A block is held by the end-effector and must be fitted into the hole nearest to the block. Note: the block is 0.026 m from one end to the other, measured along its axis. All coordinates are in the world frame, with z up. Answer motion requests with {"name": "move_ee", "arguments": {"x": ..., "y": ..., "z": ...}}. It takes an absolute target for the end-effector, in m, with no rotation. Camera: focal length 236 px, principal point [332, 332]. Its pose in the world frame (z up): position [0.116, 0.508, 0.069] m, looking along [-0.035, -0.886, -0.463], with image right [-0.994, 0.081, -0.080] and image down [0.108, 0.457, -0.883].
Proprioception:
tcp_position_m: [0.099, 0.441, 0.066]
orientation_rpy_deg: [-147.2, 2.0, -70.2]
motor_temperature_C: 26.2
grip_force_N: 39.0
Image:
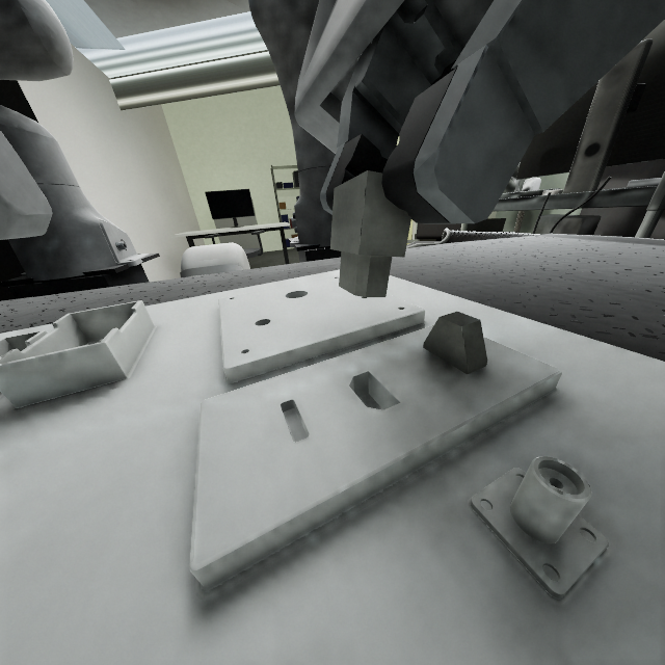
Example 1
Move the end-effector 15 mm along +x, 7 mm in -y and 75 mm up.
{"name": "move_ee", "arguments": {"x": 0.114, "y": 0.434, "z": 0.141}}
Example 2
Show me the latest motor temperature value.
26.2 C
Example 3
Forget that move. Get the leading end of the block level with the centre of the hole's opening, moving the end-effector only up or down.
{"name": "move_ee", "arguments": {"x": 0.099, "y": 0.441, "z": 0.032}}
